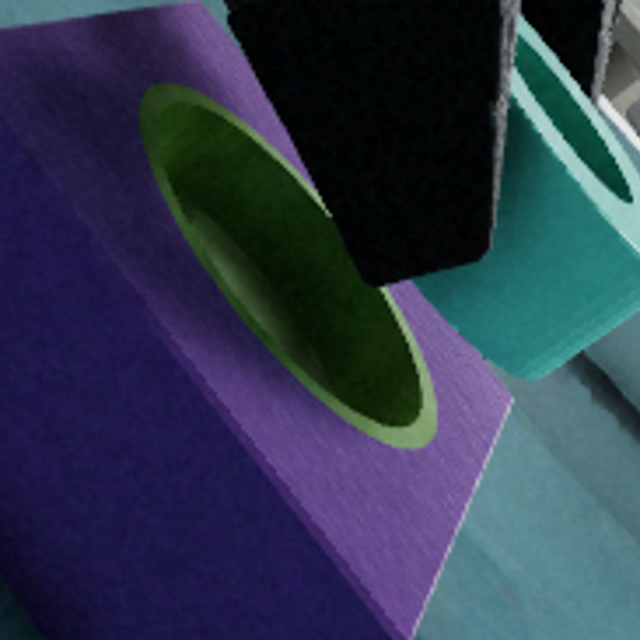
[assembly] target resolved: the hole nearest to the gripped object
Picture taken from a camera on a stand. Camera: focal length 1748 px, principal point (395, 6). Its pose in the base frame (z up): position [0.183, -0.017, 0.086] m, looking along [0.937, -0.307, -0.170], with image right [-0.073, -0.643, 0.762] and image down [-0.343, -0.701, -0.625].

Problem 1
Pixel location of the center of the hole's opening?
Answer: (293, 259)

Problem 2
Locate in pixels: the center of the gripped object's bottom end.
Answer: (424, 212)

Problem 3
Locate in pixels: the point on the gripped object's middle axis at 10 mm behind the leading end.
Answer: (497, 159)

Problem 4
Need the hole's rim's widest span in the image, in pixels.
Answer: 402

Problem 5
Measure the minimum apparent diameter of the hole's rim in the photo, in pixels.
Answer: 122

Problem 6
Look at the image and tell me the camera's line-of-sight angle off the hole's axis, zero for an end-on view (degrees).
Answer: 73

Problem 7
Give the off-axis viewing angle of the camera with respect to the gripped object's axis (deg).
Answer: 76

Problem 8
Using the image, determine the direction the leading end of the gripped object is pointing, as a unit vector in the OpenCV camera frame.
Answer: [-0.78, 0.59, 0.19]

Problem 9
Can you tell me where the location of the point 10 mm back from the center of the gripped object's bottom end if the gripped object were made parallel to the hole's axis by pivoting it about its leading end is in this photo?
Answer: (495, 156)

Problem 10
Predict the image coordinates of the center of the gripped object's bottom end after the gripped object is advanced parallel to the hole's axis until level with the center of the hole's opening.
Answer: (318, 297)

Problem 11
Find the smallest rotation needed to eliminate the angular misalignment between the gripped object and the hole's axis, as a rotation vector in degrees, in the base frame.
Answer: [-2, 2, 0]

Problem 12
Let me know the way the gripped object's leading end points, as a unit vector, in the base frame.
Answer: [0.03, 0.03, -1.00]

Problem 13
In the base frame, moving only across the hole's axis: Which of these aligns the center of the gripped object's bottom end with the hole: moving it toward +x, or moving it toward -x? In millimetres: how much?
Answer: 3 mm +x

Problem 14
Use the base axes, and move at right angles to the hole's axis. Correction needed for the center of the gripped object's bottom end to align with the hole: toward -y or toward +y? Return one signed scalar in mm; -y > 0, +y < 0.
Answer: -4

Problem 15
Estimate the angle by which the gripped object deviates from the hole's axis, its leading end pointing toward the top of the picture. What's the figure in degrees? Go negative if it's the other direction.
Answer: +2
